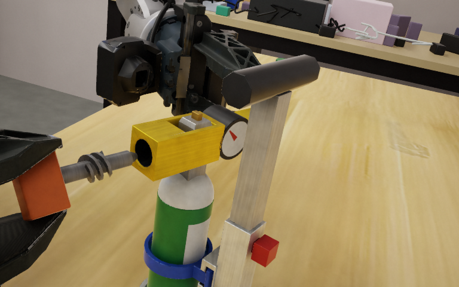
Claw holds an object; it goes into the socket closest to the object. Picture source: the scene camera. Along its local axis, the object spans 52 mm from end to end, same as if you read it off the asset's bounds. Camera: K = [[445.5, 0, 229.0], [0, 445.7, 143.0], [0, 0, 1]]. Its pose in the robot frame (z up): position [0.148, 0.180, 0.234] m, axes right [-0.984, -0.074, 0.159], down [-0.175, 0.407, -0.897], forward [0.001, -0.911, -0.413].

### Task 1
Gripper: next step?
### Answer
It's lined up and straight, so guide it straight in.
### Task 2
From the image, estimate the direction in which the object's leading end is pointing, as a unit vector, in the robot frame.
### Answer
[-0.66, -0.75, 0.02]
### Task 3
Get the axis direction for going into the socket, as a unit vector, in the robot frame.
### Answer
[-0.64, -0.77, 0.01]
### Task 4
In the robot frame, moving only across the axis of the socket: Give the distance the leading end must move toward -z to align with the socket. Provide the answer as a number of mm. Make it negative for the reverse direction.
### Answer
-1.4
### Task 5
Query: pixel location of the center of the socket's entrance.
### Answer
(142,153)
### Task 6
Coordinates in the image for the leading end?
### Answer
(136,155)
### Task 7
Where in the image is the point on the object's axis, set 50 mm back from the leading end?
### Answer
(22,186)
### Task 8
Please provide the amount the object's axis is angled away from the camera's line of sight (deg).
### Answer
58.9°
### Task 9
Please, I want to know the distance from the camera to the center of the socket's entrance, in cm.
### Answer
20.3 cm
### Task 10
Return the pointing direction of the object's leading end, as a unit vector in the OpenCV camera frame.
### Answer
[0.70, -0.21, 0.68]
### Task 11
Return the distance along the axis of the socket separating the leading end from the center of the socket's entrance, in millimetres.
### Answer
2.3 mm
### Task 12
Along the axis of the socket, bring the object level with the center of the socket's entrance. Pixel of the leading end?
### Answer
(140,154)
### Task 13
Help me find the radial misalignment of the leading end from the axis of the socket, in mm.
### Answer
1.9 mm
